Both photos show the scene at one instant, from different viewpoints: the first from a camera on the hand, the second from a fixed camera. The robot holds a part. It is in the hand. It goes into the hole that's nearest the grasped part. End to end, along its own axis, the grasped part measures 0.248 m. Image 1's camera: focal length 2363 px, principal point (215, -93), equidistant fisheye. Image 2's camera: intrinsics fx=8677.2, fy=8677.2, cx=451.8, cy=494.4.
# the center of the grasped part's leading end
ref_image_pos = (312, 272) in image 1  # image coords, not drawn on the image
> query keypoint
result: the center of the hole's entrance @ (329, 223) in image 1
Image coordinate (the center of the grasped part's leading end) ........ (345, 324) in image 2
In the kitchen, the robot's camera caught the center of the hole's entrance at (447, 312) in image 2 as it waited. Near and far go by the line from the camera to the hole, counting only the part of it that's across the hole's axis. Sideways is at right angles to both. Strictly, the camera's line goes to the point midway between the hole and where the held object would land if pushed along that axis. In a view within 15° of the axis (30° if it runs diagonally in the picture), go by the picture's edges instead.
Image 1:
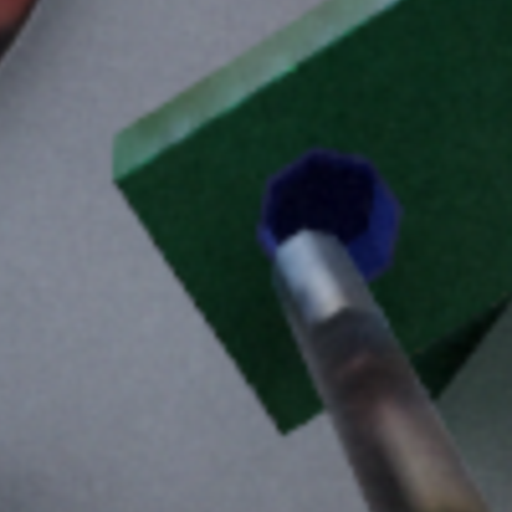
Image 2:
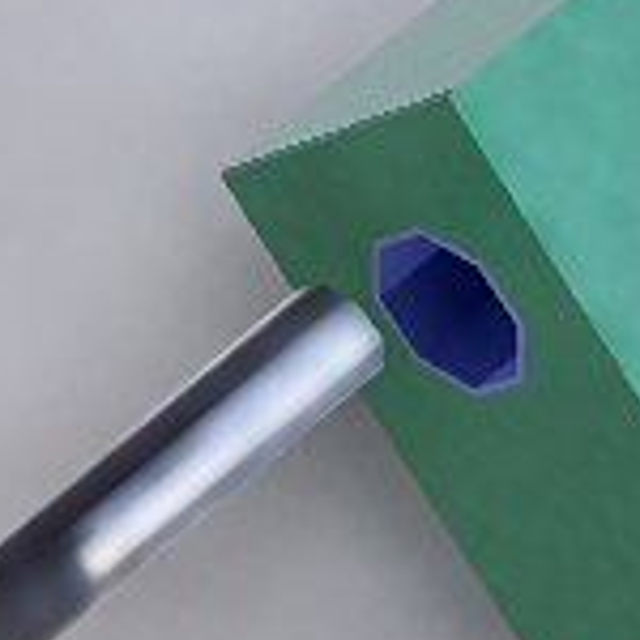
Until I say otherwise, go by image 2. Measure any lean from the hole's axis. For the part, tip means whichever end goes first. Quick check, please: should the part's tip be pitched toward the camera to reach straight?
No

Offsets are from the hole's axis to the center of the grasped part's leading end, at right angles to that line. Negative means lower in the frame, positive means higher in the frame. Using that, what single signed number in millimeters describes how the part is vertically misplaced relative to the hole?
+4 mm

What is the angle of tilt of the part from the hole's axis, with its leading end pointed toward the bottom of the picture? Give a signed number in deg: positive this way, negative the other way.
0
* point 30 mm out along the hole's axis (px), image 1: (361, 293)
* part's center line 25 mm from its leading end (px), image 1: (346, 342)
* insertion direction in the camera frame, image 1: [-0.04, -0.06, 1.00]
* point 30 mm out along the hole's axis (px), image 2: (157, 549)
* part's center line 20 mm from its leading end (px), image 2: (148, 488)
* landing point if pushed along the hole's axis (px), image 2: (408, 273)
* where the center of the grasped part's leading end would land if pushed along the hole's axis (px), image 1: (306, 257)

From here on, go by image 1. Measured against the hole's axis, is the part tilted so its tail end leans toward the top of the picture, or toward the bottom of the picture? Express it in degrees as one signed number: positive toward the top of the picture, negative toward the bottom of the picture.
-1

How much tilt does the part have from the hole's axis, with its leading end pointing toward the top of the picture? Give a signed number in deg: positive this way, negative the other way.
1
